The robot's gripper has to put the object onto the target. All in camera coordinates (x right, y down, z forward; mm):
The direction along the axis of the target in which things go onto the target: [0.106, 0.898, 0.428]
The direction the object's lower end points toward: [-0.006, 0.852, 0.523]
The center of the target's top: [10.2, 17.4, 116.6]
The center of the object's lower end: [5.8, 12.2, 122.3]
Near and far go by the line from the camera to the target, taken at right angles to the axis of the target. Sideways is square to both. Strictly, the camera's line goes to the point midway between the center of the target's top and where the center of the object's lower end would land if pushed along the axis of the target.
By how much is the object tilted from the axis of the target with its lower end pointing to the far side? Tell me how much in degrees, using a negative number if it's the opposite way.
6.0
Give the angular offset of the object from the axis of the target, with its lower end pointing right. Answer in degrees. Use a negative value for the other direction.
-6.5
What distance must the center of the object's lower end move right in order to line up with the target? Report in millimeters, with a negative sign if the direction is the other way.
4.2
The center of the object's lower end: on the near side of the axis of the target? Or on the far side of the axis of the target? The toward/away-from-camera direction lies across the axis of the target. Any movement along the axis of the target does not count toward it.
far side
